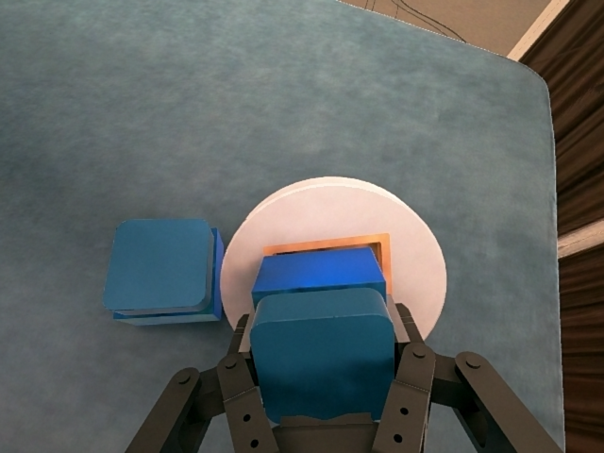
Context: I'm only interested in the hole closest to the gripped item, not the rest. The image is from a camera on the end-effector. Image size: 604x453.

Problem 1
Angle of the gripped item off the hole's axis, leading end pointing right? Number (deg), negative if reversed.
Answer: 0
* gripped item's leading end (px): (321, 297)
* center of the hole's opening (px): (331, 294)
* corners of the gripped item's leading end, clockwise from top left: (262, 256), (371, 246), (374, 335), (277, 342)
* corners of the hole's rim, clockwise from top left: (271, 253), (381, 241), (385, 332), (288, 341)
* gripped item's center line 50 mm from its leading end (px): (324, 361)
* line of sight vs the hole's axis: 32°
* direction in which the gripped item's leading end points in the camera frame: [0.03, -0.35, 0.94]
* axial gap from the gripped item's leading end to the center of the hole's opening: 1.8 mm
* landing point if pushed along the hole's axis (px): (321, 296)
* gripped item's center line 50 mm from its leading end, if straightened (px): (323, 359)
